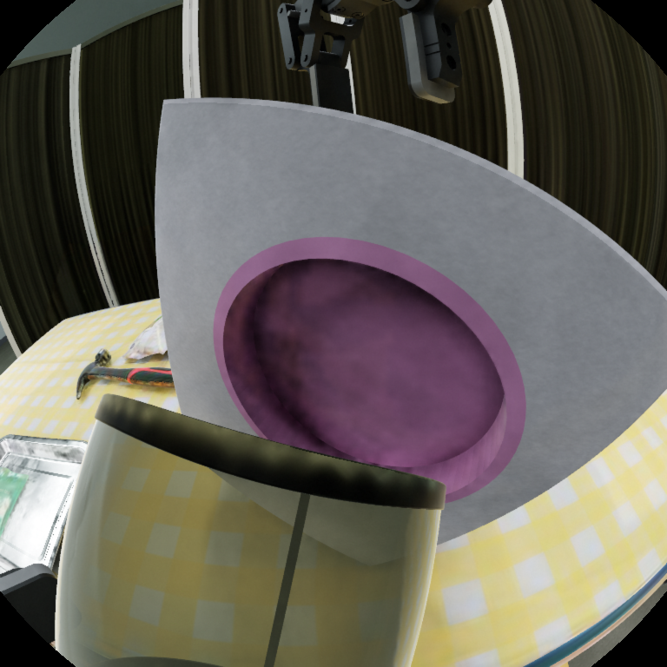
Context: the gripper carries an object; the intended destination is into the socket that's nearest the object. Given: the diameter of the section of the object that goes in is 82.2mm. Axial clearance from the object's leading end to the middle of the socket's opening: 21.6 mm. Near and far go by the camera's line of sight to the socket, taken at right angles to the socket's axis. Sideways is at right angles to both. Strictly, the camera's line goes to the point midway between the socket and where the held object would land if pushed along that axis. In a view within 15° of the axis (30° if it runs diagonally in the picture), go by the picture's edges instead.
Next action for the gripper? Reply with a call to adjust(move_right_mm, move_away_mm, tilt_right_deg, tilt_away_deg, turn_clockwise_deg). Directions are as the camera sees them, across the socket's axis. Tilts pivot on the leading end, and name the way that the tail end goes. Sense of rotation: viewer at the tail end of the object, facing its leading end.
adjust(7.8, -5.7, -22, -19, 0)
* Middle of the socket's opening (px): [341, 414]
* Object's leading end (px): [268, 464]
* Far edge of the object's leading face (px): [256, 468]
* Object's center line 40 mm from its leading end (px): [236, 610]
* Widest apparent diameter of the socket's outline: 305 px
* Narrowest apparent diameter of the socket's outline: 213 px
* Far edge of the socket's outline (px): [300, 466]
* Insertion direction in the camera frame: [0.44, -0.47, 0.76]
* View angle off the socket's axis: 52°
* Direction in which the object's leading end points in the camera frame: [0.18, -0.83, 0.53]
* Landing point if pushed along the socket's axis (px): [311, 408]
